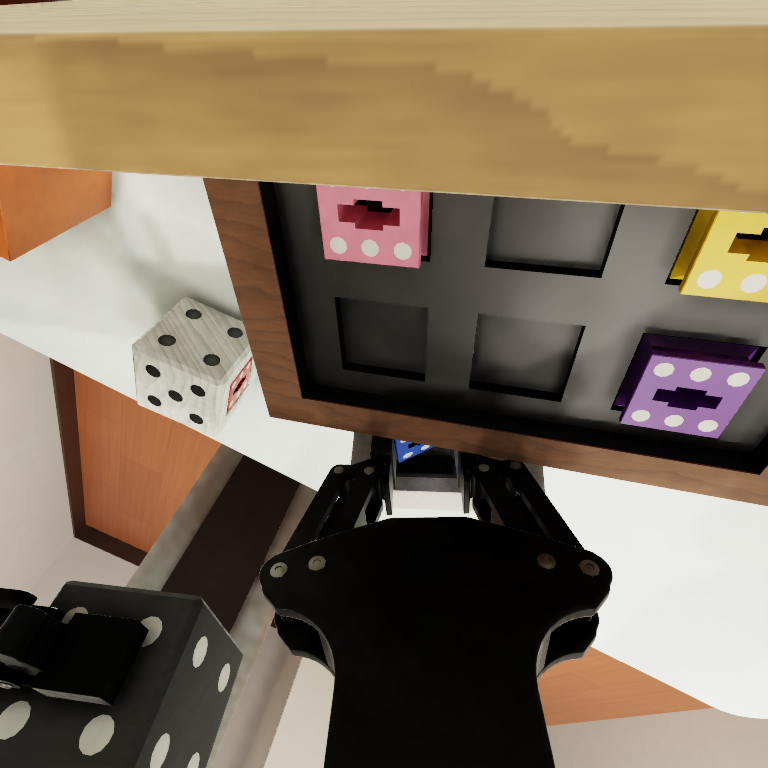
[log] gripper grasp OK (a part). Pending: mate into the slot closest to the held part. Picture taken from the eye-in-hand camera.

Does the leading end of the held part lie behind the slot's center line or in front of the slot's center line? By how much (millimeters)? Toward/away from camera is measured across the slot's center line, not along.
behind, 6.4 mm
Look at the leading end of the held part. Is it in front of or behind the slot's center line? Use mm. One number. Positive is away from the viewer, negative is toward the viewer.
6.4
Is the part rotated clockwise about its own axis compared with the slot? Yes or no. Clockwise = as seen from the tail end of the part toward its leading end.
no
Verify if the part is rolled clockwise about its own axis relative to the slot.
no
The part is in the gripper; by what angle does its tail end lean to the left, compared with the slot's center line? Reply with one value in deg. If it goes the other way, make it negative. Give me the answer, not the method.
-4
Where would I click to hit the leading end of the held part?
[420, 440]
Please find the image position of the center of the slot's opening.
[421, 458]
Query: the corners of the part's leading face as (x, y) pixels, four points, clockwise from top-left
[388, 443], [441, 418], [453, 438], [398, 463]
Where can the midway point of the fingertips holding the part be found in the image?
[424, 437]
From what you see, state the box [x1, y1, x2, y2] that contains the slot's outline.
[388, 443, 454, 474]
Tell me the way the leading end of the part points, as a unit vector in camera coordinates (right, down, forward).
[0.09, 0.50, 0.86]
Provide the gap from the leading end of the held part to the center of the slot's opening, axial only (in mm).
3.5 mm
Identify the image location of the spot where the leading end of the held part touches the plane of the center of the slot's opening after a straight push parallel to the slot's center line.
[421, 443]
